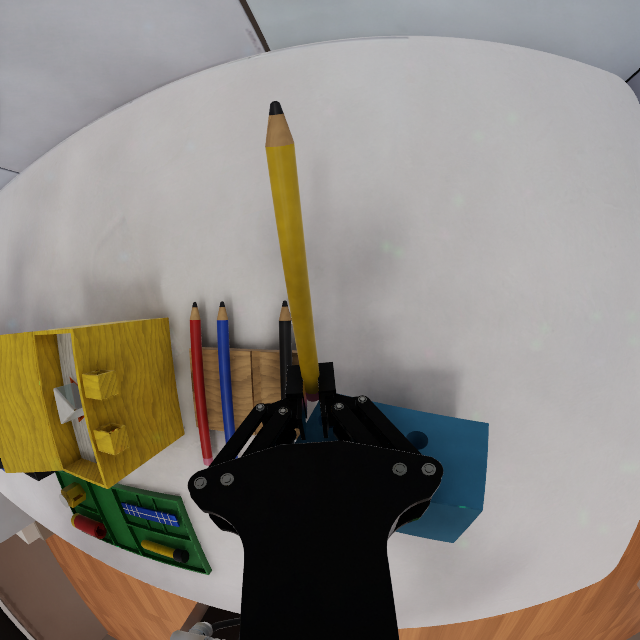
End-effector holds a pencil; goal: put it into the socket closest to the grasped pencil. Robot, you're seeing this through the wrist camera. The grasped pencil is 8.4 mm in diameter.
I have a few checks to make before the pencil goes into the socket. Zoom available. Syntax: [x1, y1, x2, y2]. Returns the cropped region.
[270, 350, 390, 470]
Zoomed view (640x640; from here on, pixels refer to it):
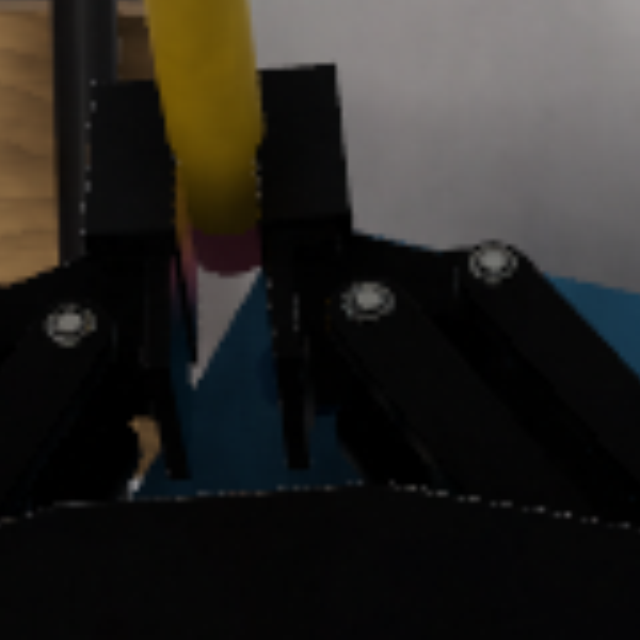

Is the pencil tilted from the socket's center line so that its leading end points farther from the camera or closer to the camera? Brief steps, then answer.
If it were straight, the pencil would be seen about 44° from end-on
It's seen about 35° from end-on
Its back end leans 44 - 35 = 9° closer to the camera, so its leading end points farther from the camera
Answer: farther

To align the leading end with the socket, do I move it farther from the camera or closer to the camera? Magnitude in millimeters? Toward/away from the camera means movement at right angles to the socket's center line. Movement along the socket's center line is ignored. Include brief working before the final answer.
Leading end at (232, 243), socket at (314, 371)
Gap along the axis ≈ 16.9 mm
Pushed straight in, it lands at (248, 354)
Its miss has a component of 23.7 px farther from the camera
Scale that way ≈ 7.52 px/mm
Offset = 23.7 / 7.52 = 3.2 mm
Answer: 3.2 mm closer

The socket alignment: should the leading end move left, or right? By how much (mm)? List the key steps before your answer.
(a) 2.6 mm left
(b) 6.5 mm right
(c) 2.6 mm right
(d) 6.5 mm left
Leading end at (232, 243), socket at (314, 371)
Gap along the axis ≈ 16.9 mm
Pushed straight in, it lands at (248, 354)
Its miss has a component of 63.9 px left
Scale that way ≈ 9.87 px/mm
Offset = 63.9 / 9.87 = 6.5 mm
Answer: b

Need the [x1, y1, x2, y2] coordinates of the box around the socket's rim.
[255, 326, 373, 417]

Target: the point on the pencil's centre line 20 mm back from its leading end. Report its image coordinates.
(212, 110)

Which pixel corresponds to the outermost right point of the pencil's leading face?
(276, 238)

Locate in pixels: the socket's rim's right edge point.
(372, 363)

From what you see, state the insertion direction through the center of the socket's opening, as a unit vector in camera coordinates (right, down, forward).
[0.08, 0.84, 0.54]

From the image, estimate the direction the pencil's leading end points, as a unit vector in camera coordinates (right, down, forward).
[0.07, 0.75, 0.65]

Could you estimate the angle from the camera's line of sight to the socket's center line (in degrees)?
39
